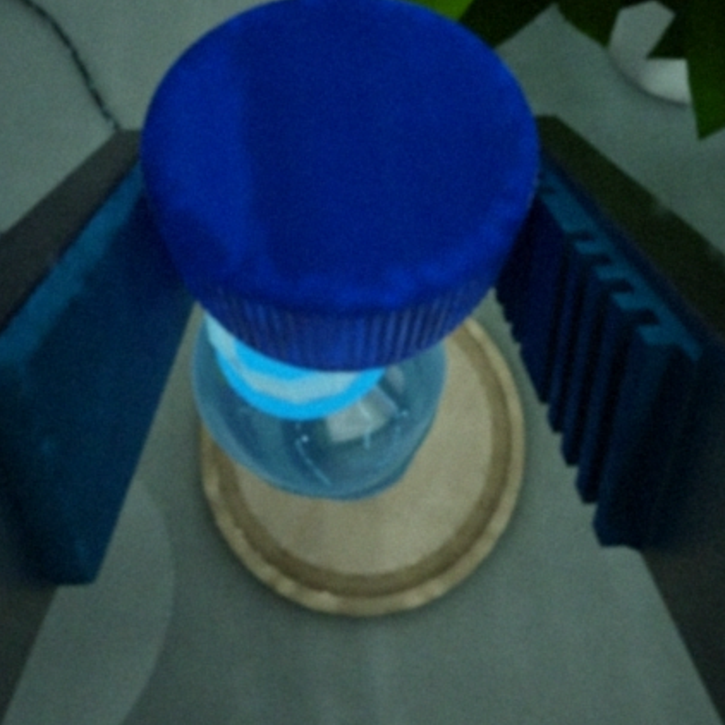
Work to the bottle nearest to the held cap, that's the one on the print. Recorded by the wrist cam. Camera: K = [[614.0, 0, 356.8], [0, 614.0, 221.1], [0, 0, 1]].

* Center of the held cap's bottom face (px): (340, 221)
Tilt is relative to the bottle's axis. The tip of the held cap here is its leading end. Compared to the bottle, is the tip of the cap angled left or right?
Left.
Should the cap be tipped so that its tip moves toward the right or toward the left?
Its tip should move toward the right.
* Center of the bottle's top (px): (292, 296)
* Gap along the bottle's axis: 44.1 mm
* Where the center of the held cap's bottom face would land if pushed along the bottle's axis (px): (356, 318)
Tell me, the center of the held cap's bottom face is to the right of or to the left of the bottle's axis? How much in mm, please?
10.7 mm right
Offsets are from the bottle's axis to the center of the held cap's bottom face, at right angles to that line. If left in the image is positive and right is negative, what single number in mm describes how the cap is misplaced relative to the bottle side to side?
-10.7 mm
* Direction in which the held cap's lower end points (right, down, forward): [-0.02, 0.50, 0.87]
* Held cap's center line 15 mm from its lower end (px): (340, 152)
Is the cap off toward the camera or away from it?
toward
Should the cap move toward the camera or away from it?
away
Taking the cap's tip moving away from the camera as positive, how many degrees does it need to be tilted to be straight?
3°
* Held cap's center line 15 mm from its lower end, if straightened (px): (331, 161)
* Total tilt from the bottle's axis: 6°
